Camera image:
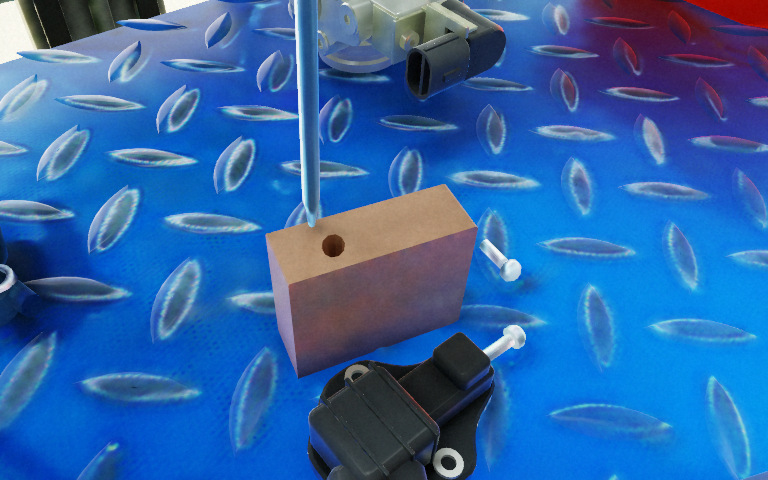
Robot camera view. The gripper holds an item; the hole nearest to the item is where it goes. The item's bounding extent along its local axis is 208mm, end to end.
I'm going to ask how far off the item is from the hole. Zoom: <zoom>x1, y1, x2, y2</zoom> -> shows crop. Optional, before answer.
<zoom>260, 150, 390, 280</zoom>
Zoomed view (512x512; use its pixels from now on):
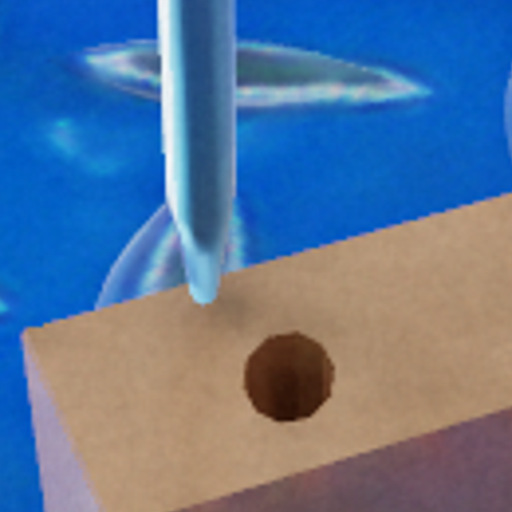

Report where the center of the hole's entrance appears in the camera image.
(288, 376)

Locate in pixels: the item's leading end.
(204, 291)

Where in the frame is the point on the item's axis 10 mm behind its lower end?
(197, 173)

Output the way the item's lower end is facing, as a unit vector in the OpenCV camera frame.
[-0.04, 0.69, 0.73]

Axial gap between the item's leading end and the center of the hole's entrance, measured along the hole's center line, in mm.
0.1 mm

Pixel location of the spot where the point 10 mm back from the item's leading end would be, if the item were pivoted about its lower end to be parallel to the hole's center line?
(198, 173)

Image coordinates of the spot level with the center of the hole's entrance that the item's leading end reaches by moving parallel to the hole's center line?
(205, 293)

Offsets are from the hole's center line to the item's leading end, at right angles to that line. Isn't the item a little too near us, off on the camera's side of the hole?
No

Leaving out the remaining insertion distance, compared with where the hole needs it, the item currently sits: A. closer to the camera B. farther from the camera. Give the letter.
B

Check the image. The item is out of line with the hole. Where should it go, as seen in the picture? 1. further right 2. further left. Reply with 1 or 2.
1

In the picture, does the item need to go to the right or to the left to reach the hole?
It needs to go to the right.

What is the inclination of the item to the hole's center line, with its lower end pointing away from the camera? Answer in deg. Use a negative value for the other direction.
0

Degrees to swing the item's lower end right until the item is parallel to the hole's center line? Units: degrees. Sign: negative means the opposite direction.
0
